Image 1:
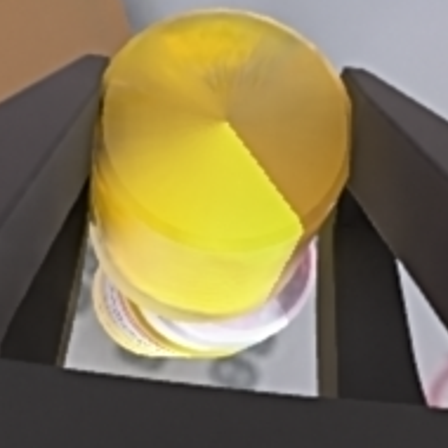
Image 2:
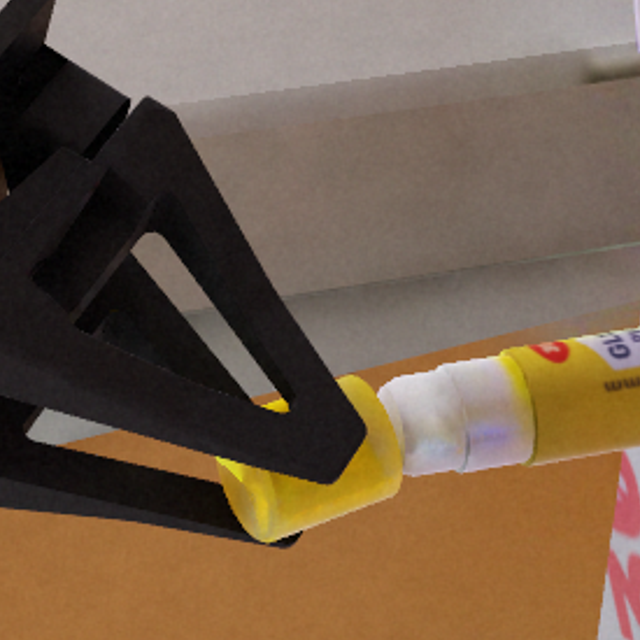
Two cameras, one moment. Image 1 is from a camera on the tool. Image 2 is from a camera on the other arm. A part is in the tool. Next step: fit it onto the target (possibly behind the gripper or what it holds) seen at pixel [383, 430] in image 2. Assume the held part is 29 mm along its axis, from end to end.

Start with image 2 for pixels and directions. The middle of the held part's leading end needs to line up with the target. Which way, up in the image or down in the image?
Up
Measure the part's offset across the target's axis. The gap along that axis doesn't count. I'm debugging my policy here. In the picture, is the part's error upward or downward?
Downward
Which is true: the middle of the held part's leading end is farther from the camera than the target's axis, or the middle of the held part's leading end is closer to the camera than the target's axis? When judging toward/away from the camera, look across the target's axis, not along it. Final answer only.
Closer
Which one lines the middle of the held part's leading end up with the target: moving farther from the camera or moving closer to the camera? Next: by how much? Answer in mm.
Farther, 7.3 mm
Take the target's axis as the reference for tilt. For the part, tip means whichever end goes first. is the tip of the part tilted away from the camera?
yes
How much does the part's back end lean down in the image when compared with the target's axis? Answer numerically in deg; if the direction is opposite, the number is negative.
9.3
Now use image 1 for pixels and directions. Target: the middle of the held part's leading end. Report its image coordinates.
(198, 218)
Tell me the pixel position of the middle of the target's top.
(242, 256)
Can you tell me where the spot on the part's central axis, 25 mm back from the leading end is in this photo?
(221, 137)
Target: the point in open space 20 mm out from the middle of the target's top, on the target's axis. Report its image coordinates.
(275, 240)
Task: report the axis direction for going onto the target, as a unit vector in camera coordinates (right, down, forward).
[-0.16, 0.26, 0.95]
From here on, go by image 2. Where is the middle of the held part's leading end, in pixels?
(369, 436)
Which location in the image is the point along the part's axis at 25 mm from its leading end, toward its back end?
(260, 475)
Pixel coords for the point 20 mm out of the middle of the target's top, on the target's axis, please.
(290, 446)
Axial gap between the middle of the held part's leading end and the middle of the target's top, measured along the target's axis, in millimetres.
5.3 mm
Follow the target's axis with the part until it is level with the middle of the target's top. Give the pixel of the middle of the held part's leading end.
(393, 431)
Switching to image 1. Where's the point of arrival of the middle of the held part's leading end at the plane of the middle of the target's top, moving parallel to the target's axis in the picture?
(192, 223)
